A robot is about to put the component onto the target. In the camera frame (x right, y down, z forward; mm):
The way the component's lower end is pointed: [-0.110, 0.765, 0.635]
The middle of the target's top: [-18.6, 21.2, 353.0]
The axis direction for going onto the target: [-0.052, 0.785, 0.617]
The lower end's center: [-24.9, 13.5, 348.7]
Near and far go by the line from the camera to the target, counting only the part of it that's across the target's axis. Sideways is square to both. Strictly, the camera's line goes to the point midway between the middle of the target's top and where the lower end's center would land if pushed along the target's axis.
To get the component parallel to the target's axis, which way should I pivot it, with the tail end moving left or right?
Left

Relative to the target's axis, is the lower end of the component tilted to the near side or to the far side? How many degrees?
Far side, 2 degrees

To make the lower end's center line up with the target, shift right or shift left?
Right

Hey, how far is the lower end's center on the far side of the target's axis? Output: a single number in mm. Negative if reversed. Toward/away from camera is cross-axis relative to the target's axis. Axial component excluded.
2
